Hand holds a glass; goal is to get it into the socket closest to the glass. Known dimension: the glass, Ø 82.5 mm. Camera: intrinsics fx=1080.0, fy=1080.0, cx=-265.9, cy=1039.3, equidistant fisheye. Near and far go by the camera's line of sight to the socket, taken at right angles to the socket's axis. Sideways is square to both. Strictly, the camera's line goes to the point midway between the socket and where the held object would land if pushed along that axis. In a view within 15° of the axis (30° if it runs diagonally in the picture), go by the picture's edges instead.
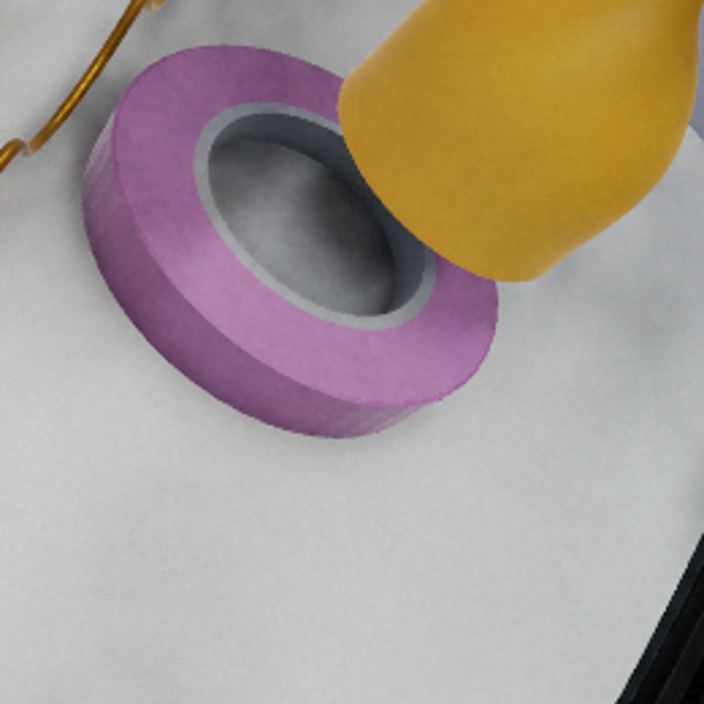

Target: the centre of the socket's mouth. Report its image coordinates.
[321, 209]

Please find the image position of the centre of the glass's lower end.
[455, 165]

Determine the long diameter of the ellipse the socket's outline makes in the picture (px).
254 px

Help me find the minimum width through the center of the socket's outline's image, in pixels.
154 px

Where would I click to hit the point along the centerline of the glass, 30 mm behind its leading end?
[508, 120]

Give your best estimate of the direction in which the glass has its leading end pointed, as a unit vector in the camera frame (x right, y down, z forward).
[0.02, -0.19, 0.98]

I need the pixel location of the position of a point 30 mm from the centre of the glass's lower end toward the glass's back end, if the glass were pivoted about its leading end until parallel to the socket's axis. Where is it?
[509, 120]

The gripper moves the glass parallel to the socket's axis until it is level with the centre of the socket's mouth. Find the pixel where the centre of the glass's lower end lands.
[372, 238]

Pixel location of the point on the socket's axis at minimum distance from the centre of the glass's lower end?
[400, 131]

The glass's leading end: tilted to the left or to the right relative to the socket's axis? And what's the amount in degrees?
0°
